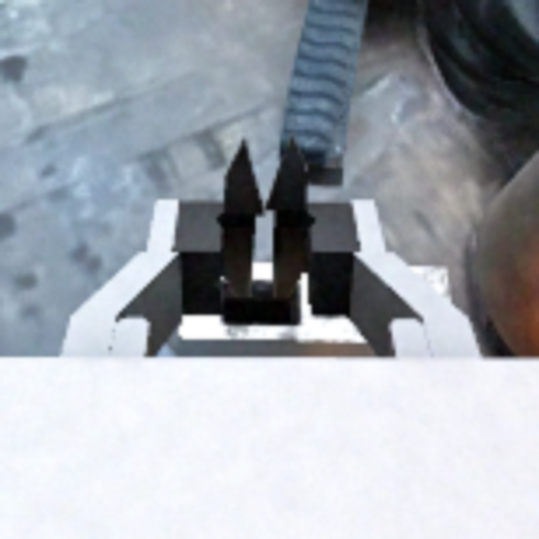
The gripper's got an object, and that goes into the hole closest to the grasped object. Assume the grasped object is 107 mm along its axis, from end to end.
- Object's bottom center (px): x=261, y=291
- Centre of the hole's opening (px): x=261, y=302
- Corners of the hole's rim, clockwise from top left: x=223, y=280, x=298, y=281, x=300, y=325, x=222, y=323
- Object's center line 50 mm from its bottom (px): x=263, y=238
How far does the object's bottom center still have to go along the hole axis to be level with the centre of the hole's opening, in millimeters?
Hard to tell from nearly end-on: roughly 0 to 6 mm. A side view would help.
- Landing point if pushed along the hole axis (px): x=260, y=294
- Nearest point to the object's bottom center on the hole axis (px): x=262, y=299
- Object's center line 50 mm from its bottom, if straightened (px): x=281, y=237
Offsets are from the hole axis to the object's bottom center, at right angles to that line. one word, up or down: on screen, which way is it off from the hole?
up
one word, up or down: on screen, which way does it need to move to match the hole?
down
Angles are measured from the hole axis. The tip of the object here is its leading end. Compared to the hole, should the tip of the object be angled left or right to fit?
Left.
